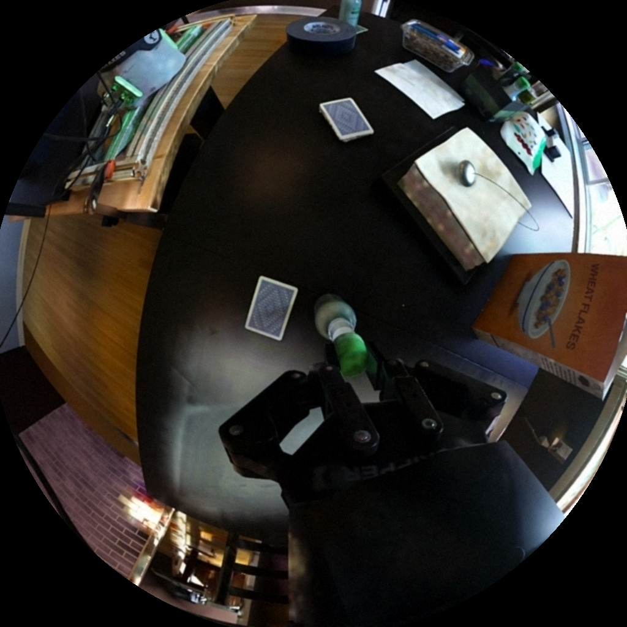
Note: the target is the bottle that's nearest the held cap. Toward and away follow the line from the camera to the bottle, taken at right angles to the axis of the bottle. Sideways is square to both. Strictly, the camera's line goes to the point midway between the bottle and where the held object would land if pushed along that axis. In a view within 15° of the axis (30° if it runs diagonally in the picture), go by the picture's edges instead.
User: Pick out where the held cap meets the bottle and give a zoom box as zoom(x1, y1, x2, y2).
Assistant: zoom(290, 290, 390, 390)
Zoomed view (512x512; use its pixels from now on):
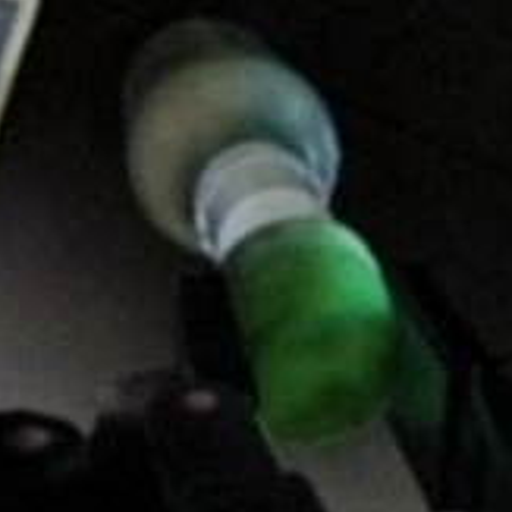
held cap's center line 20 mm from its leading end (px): (317, 369)
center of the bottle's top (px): (278, 248)
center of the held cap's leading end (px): (292, 285)
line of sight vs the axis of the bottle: 19°
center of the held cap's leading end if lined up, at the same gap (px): (295, 284)
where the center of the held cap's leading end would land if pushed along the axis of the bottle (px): (275, 249)
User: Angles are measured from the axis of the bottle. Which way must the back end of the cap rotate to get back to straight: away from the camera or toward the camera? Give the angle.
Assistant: Toward the camera, 16°
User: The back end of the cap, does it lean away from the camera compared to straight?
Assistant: Yes
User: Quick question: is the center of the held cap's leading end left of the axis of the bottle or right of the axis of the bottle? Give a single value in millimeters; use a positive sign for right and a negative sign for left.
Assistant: 0
